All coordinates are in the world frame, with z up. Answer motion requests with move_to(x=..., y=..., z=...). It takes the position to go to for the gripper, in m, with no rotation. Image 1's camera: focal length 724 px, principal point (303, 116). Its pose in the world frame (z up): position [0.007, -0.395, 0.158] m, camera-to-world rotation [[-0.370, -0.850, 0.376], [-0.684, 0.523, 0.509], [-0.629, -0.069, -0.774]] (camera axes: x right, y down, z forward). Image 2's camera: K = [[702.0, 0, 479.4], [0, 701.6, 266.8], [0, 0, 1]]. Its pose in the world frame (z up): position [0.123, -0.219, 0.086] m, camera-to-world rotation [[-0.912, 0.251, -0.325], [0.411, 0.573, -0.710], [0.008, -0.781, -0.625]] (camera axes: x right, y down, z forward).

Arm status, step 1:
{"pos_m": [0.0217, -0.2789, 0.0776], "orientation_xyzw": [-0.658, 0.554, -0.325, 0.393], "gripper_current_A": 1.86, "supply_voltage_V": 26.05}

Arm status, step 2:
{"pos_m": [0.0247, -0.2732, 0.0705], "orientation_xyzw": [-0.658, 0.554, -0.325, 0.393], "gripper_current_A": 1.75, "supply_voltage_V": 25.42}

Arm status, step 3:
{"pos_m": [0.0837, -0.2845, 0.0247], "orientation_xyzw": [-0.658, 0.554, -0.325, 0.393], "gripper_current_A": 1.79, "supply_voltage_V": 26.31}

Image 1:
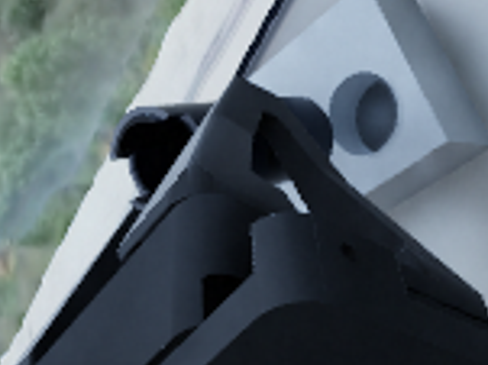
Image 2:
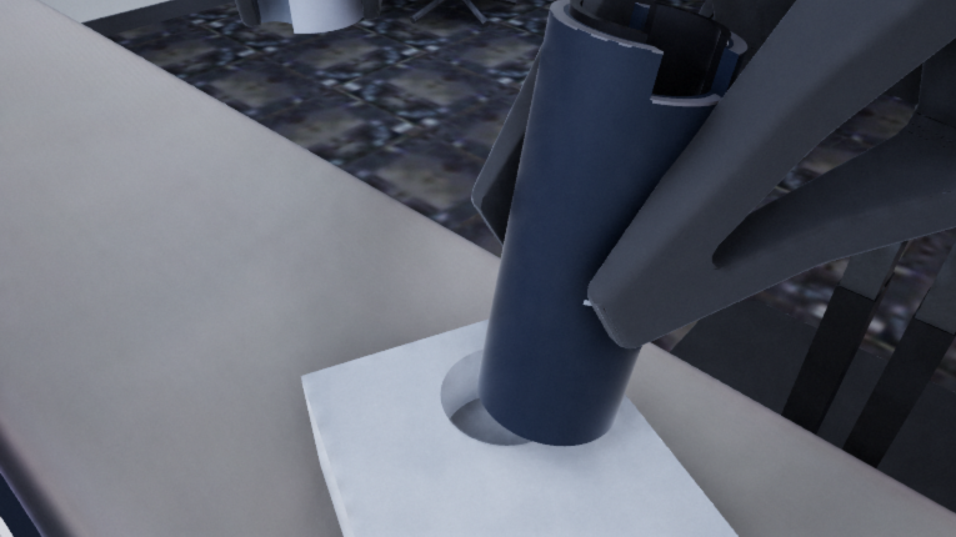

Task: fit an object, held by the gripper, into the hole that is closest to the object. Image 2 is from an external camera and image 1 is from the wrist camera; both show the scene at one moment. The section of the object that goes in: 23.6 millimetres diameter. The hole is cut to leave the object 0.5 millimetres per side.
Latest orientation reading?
[-0.658, 0.554, -0.325, 0.393]
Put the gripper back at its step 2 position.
move_to(x=0.0247, y=-0.2732, z=0.0705)
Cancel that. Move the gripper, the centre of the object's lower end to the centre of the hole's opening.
move_to(x=0.0841, y=-0.2985, z=0.0108)
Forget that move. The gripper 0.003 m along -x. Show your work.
Now at [0.0837, -0.2845, 0.0247]
Move by [-0.0030, 0.0000, 0.0000]
x: 0.0837 - 0.0030 = 0.0807
y: -0.2845 + 0.0000 = -0.2845
z: 0.0247 + 0.0000 = 0.0247
Answer: move_to(x=0.0807, y=-0.2845, z=0.0247)
